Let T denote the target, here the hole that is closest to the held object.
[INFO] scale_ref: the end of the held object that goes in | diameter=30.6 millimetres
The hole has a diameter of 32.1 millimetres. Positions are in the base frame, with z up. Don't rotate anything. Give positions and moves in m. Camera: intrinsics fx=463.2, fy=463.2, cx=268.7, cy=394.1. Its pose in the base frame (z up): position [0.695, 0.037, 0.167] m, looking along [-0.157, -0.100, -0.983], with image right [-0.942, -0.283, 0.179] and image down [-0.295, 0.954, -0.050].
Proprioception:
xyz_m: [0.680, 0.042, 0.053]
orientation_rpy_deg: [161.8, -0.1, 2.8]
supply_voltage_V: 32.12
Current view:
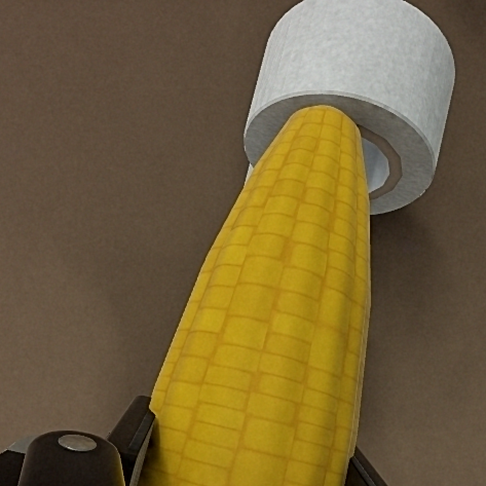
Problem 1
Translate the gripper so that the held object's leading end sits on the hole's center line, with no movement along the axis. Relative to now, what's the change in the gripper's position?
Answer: [-0.009, 0.000, -0.022]
